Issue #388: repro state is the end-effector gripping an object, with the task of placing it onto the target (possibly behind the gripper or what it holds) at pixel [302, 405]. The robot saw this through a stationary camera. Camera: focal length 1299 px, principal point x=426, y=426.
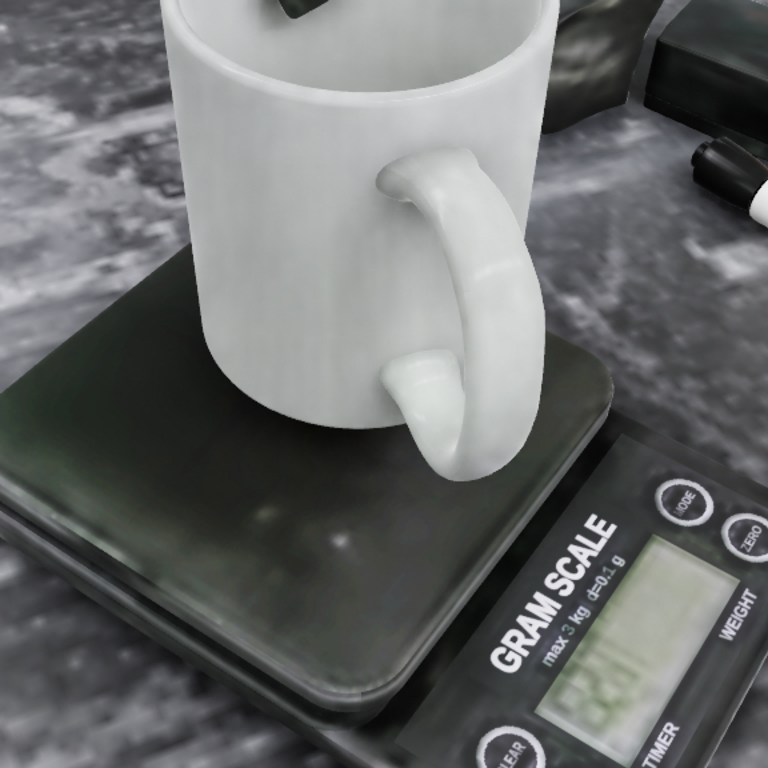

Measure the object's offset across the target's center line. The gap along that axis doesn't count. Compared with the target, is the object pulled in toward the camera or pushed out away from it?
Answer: Pushed out

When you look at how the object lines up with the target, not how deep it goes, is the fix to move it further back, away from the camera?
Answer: No

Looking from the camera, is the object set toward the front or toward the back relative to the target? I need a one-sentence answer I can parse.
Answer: It is set toward the back.

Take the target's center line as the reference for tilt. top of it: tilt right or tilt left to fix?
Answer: right

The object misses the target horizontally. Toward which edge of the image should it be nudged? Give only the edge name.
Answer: left

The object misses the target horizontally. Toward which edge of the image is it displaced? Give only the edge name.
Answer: right
